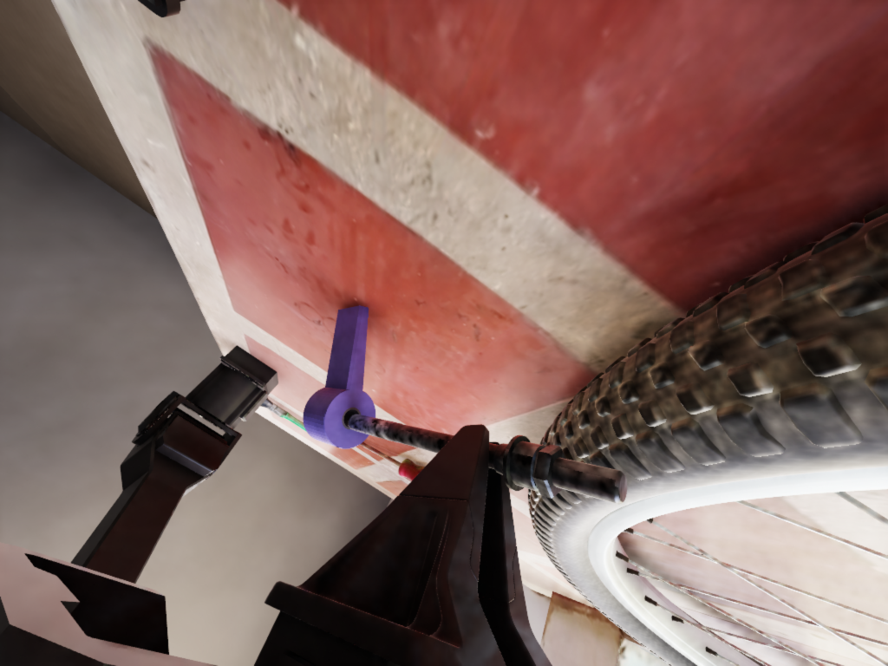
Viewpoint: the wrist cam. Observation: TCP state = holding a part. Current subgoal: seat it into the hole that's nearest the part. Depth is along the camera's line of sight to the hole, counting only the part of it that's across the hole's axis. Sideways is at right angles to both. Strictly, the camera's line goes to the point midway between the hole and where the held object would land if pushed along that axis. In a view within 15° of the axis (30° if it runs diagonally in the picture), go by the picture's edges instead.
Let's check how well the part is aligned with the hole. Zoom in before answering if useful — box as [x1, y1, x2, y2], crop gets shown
[310, 360, 410, 460]
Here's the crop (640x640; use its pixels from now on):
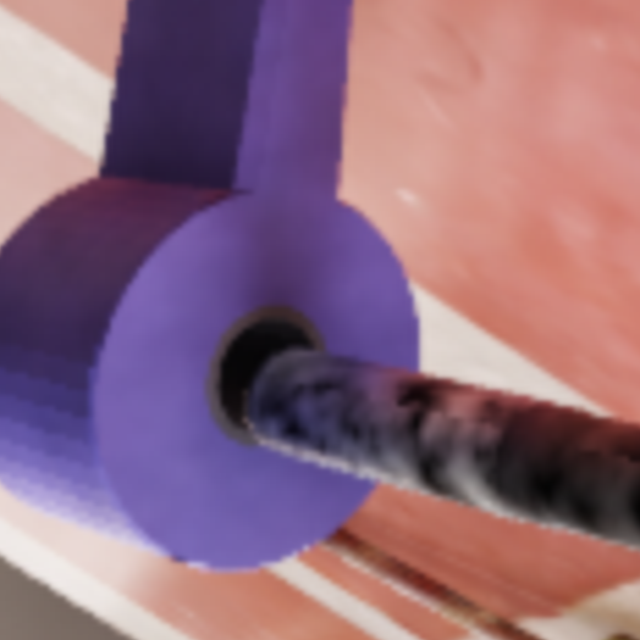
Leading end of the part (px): (284, 397)
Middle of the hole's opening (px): (268, 375)
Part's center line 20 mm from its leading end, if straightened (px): (412, 428)
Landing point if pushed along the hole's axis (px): (277, 396)
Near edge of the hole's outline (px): (220, 364)

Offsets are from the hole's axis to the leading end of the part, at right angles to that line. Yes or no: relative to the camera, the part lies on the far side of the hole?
Yes

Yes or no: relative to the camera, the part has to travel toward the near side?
Yes

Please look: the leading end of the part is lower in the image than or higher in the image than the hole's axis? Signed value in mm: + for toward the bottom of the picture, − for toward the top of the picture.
1.6
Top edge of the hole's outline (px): (285, 318)
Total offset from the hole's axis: 2.2 mm
